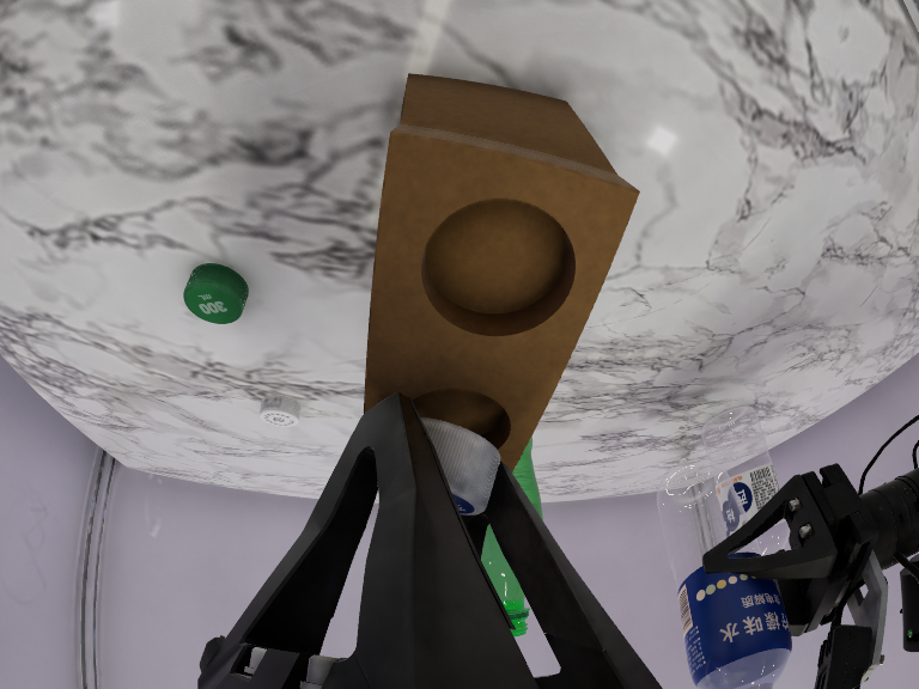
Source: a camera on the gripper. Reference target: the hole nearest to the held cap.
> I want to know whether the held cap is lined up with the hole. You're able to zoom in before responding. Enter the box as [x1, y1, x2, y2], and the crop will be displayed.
[350, 310, 560, 520]
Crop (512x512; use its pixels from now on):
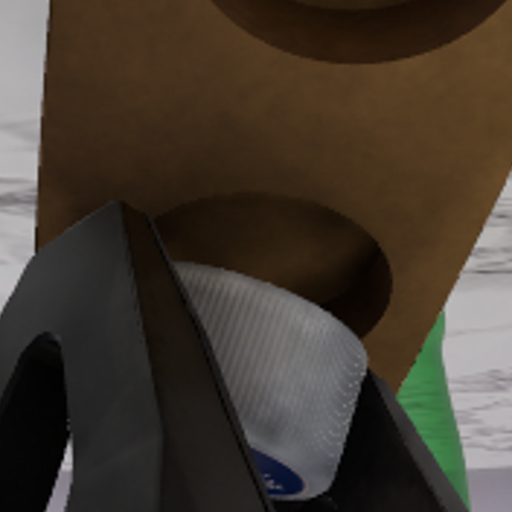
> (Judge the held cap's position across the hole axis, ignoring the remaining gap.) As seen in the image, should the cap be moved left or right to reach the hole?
Right
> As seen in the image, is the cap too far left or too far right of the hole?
Too far left
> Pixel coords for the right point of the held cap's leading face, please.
(367,365)
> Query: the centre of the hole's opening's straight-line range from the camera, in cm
11.3 cm
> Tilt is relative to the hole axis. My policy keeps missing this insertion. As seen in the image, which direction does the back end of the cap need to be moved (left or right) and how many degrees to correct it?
Right, 14.9 degrees
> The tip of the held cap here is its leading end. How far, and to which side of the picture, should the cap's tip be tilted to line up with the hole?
14.9° to the left
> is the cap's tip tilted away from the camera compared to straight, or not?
no
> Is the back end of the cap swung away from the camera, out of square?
Yes
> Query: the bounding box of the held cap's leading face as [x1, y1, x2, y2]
[107, 259, 367, 386]
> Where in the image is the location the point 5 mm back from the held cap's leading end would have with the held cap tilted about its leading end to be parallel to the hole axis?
(233,365)
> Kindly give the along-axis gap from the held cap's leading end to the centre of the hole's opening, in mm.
6
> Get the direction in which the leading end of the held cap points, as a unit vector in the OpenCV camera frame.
[0.28, -0.77, 0.58]
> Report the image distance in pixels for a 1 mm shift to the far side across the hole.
5.5
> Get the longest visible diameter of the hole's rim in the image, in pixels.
276
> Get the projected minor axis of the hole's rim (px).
177
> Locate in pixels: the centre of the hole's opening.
(254,291)
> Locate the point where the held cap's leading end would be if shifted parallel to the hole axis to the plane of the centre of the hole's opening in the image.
(236,289)
